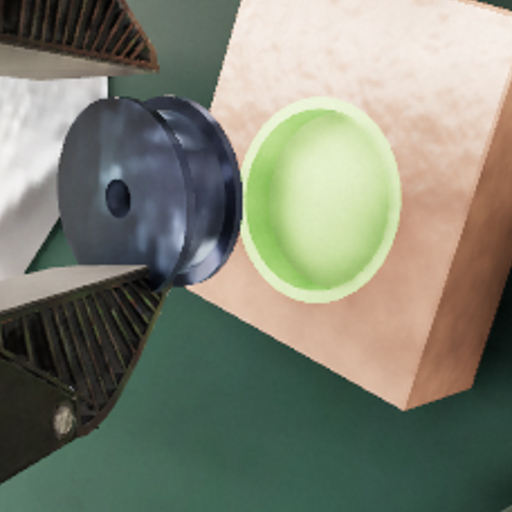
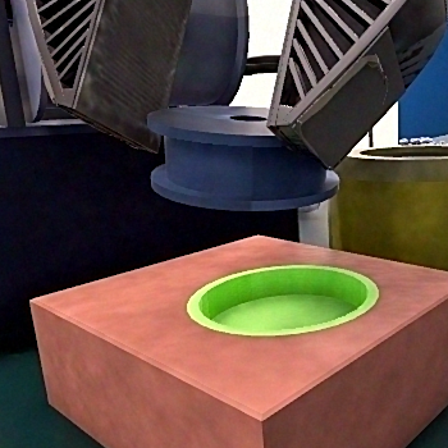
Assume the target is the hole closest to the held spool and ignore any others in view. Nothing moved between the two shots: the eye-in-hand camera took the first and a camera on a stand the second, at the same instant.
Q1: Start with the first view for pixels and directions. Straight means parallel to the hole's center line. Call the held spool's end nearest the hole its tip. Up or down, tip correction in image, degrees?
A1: Down 8°

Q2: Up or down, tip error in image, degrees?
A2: Up 8°

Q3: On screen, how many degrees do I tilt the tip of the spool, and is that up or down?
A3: 8°, down

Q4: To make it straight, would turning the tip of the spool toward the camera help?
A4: No

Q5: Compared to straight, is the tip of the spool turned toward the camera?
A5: Yes

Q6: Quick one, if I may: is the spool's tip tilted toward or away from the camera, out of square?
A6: Toward

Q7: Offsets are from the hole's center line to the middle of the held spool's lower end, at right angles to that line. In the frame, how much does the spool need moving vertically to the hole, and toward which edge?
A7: 0.8 mm, toward the bottom edge

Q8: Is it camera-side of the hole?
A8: No.

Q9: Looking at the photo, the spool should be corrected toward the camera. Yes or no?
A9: Yes
